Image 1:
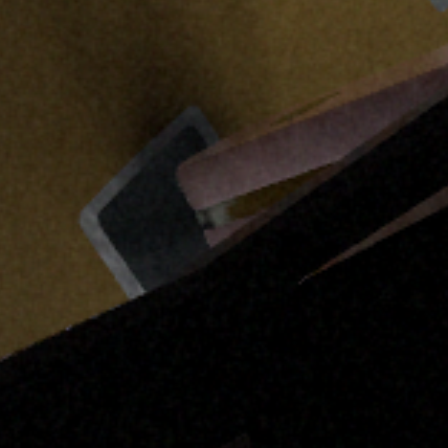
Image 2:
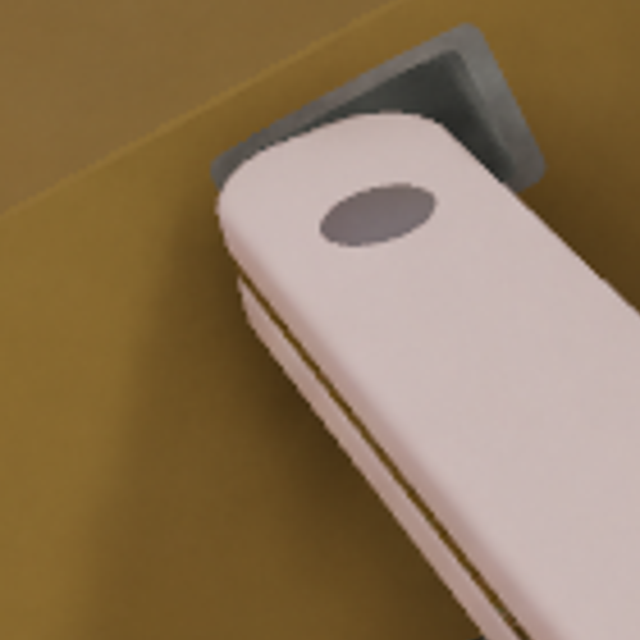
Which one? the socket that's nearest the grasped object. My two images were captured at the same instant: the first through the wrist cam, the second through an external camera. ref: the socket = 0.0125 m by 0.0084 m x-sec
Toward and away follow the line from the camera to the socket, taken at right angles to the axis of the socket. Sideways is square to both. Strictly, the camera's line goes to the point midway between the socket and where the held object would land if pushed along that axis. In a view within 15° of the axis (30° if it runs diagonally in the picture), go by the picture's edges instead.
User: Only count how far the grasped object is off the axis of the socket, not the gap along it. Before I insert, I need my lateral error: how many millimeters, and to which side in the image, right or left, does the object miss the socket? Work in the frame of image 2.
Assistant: 3.4 mm, left
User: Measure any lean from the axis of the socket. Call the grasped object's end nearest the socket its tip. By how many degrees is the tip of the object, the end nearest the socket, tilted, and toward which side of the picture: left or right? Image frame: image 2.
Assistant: 7° to the left
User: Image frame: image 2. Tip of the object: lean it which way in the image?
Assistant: Right
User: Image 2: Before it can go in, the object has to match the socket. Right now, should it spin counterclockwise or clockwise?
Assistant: counterclockwise
